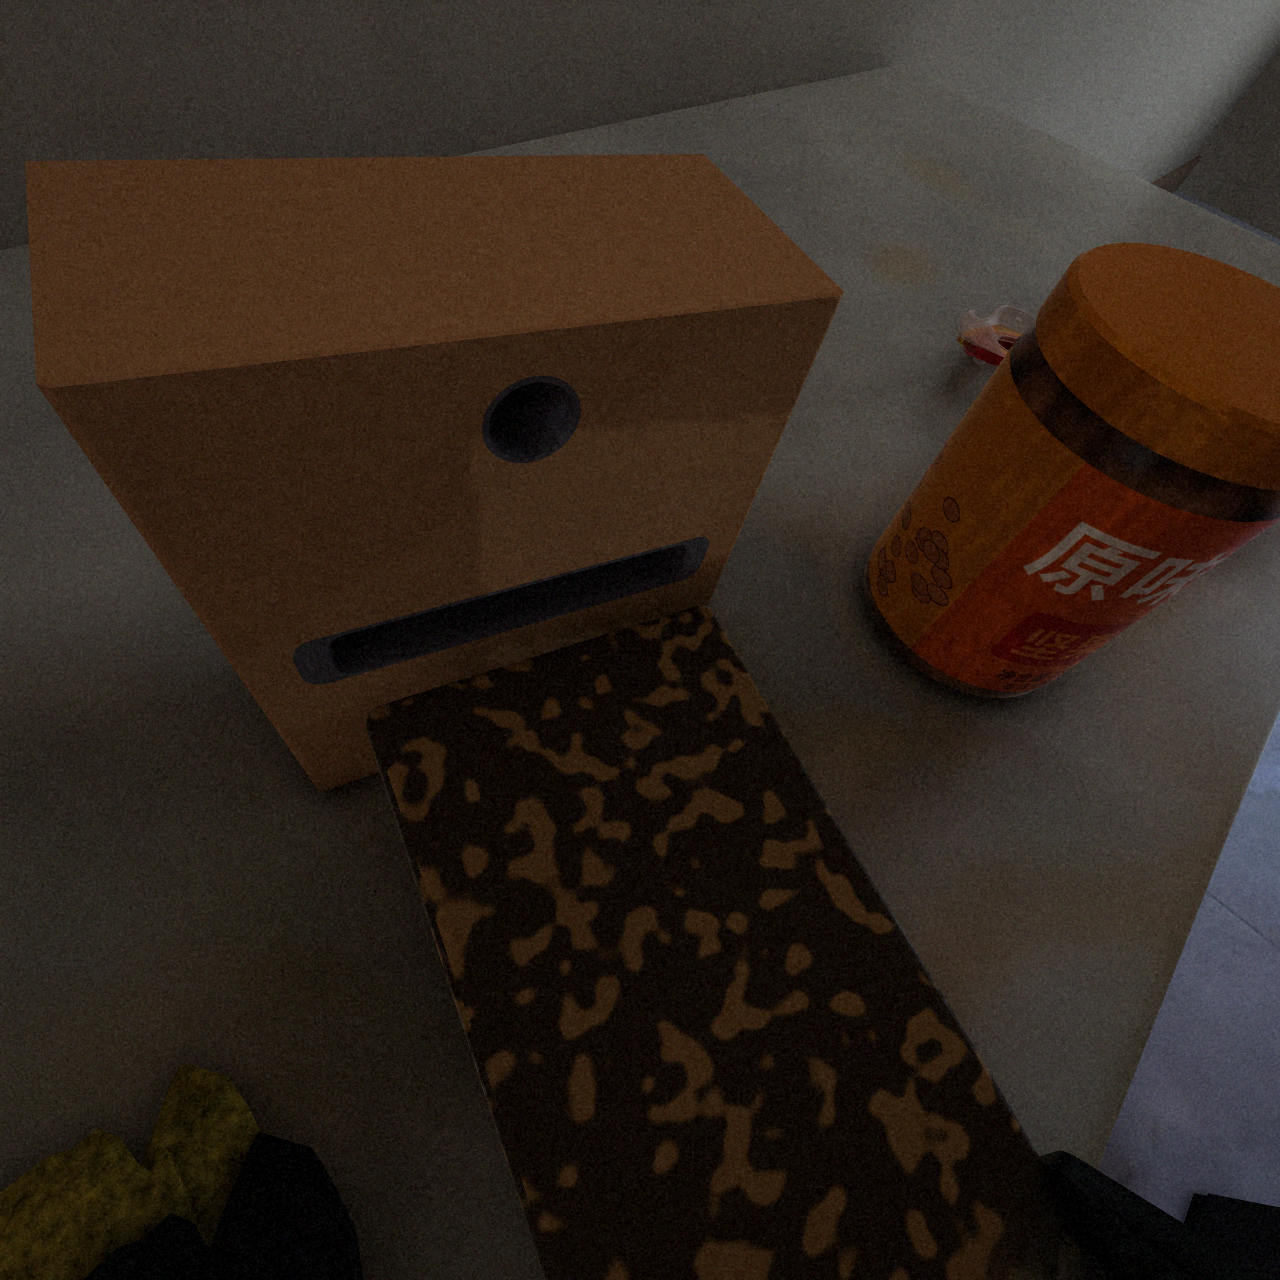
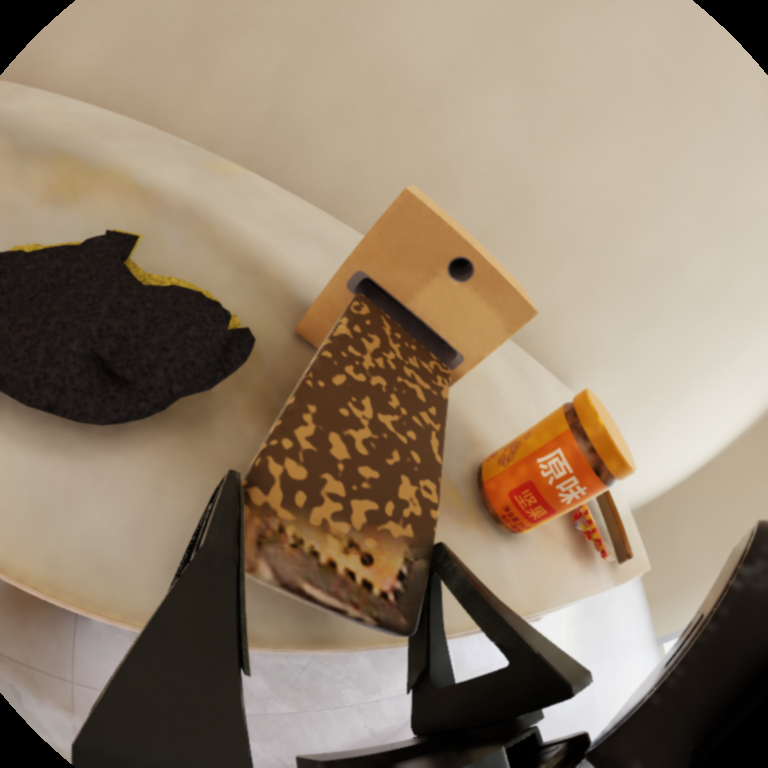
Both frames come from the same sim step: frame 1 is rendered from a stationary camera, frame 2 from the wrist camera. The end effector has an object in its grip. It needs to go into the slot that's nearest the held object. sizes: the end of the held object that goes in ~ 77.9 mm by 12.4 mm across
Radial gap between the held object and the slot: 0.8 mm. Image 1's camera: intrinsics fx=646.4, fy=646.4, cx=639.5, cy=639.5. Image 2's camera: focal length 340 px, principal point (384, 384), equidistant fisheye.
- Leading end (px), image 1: (551, 657)
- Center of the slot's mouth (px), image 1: (525, 605)
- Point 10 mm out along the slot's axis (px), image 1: (542, 642)
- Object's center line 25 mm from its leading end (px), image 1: (600, 761)
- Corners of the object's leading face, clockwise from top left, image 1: (363, 704), (706, 598), (692, 621), (370, 726)
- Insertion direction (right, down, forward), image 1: [-0.43, -0.79, 0.43]
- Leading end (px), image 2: (403, 336)
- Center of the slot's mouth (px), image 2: (407, 322)
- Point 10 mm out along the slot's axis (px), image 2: (405, 329)
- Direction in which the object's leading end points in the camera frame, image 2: [0.20, -0.63, 0.75]
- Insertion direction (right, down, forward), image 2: [0.17, -0.57, 0.80]
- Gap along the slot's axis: 11.9 mm
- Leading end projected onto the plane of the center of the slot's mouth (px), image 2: (405, 328)
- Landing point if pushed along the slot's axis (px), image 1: (531, 614)
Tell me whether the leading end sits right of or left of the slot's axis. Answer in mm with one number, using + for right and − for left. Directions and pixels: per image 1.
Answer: 0.4
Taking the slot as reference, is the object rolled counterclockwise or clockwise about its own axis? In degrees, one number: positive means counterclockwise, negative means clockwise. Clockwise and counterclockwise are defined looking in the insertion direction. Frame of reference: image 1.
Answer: -2
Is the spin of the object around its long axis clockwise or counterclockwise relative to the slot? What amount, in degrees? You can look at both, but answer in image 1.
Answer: 2 degrees clockwise
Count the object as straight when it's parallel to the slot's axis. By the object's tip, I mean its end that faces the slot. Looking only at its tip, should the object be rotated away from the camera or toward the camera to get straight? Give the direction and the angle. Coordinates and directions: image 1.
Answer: Away from the camera, 5°
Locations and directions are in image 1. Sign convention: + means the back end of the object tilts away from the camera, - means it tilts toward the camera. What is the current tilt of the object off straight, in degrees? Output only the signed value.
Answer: +5
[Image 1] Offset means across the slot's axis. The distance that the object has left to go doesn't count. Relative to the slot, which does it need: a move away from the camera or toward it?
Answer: toward
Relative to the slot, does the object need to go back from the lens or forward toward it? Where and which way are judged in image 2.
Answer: Forward toward the lens, 4.2 mm.
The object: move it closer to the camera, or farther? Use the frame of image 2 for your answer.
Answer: Closer
